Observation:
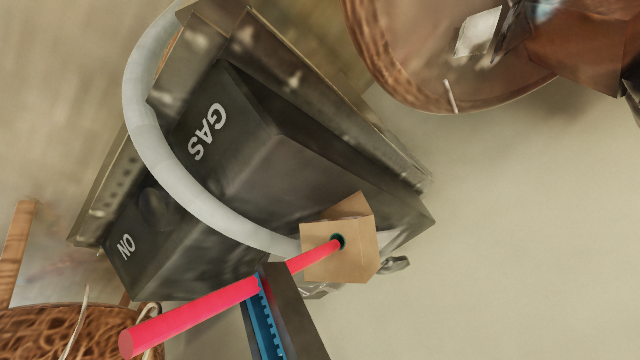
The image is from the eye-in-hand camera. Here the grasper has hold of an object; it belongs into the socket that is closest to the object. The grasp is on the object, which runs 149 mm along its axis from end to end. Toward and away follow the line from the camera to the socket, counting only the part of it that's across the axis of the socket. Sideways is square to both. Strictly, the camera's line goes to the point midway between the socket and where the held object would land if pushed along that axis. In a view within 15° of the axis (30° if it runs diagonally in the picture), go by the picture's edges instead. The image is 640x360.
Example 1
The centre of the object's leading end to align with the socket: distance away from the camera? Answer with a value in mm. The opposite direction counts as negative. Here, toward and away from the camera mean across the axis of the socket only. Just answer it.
-2
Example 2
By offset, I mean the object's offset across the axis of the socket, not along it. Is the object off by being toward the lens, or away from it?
Away from the lens, 2 mm.
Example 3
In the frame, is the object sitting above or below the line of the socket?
Below
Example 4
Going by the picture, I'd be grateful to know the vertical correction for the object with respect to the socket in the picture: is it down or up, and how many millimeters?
Up, 2 mm
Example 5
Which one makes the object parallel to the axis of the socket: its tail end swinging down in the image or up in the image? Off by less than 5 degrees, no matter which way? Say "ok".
ok
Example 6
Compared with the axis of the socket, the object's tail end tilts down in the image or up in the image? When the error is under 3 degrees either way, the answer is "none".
none
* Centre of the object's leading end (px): x=334, y=245
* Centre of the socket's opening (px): x=337, y=241
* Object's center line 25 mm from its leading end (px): x=321, y=251
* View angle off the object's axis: 26 degrees
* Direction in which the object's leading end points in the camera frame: [0.45, 0.06, 0.89]
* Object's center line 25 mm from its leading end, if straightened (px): x=321, y=251
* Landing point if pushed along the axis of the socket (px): x=336, y=244
